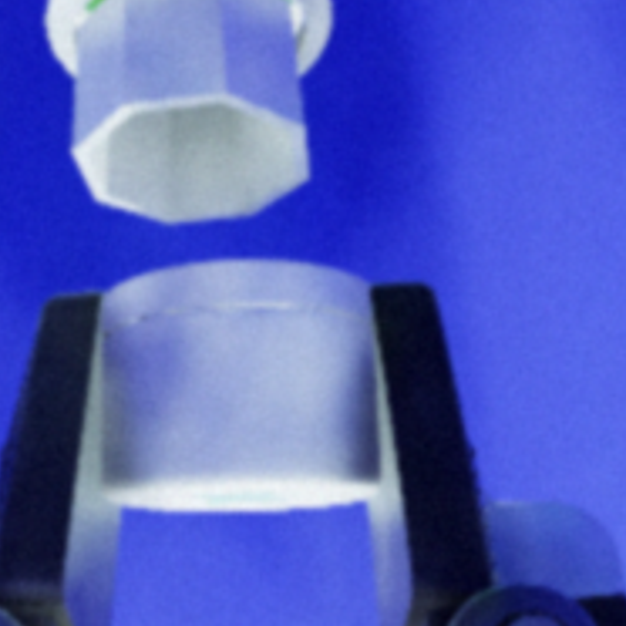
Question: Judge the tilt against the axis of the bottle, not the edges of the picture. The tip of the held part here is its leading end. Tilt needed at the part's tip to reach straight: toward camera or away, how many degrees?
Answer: Away, 6°
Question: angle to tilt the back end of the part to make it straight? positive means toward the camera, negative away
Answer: +6°
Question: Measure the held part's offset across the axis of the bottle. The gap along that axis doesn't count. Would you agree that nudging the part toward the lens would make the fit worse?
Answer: No
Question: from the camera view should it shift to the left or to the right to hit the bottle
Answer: to the left
